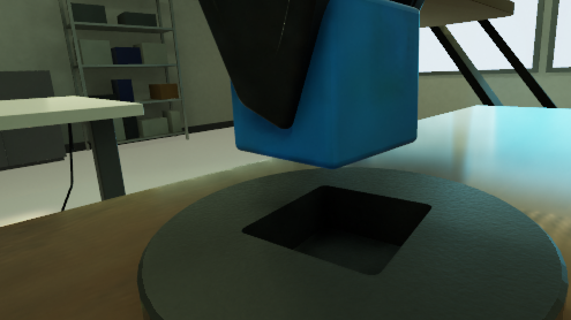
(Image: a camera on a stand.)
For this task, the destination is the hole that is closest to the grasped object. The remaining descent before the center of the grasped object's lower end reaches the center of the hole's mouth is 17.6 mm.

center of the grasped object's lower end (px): [327, 146]
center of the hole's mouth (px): [341, 217]
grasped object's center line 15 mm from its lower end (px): [325, 77]
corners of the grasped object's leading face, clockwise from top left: [232, 150], [324, 131], [419, 142], [333, 172]
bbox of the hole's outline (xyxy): [237, 184, 434, 278]
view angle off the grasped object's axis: 78.2°
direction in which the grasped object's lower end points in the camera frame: [0.03, 0.98, 0.19]
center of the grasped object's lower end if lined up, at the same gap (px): [339, 144]
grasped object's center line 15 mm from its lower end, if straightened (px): [325, 77]
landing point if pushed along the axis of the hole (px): [330, 220]
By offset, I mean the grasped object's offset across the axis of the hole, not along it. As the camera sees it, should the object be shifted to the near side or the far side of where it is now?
the far side
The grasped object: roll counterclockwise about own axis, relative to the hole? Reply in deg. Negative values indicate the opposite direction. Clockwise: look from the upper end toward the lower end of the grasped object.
-8.5
